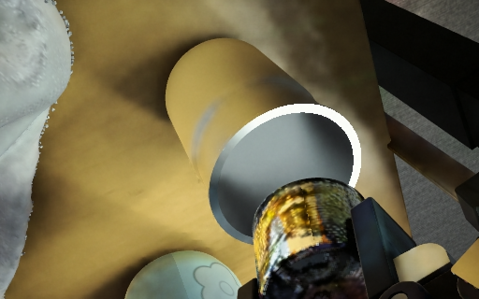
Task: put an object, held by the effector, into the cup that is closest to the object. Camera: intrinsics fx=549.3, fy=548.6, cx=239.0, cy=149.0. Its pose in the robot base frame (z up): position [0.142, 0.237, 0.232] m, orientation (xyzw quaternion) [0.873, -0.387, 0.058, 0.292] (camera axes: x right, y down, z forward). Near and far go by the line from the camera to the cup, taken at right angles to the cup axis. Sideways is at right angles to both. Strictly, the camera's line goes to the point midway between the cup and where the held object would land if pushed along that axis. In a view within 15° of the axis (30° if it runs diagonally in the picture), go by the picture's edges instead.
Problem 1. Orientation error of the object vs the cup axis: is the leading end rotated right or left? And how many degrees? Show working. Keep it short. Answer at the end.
Leading end at (310, 223)
30 mm back along its center line: (329, 296)
If it were straight, that would be at (358, 287)
The difference has a component of 28.8 px left
At about 3.66 px/mm, that's 28.8 / 3.66 = 7.9 mm
Its tail end leans asin(7.9 / 30) = 15° that way, so its leading end points right
=> right, 15 degrees

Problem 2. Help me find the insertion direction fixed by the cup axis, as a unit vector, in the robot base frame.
[0.00, 0.00, -1.00]

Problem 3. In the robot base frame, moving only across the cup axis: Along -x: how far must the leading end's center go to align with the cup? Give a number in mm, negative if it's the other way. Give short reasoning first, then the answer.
Move right ≈ 3.0 mm, along [0.99, -0.17, 0.00]
Move to the far side ≈ -1.5 mm, along [-0.17, -0.99, 0.00]
x: 3.0 × 0.99 + -1.5 × -0.17 = 3.2 mm
=> -3.2

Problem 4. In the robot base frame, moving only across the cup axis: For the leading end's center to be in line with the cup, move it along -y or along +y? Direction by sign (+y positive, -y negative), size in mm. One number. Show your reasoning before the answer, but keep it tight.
Move right ≈ 3.0 mm, along [0.99, -0.17, 0.00]
Move to the far side ≈ -1.5 mm, along [-0.17, -0.99, 0.00]
y: 3.0 × -0.17 + -1.5 × -0.99 = 1.0 mm
=> 1.0

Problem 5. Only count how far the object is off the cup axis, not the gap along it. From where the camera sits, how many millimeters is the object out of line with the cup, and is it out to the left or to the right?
3.0 mm, to the left

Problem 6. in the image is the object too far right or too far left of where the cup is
too far left

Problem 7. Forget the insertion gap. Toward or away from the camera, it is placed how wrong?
Too far away from the camera

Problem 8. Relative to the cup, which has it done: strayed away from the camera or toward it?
away
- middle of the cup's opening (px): (287, 178)
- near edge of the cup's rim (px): (250, 129)
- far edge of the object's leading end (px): (336, 258)
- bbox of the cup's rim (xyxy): [217, 111, 352, 238]
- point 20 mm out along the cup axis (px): (312, 210)
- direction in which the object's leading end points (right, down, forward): [-0.06, -0.55, 0.83]
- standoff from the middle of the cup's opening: 22.9 mm
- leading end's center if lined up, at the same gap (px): (316, 215)
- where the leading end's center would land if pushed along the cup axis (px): (282, 186)
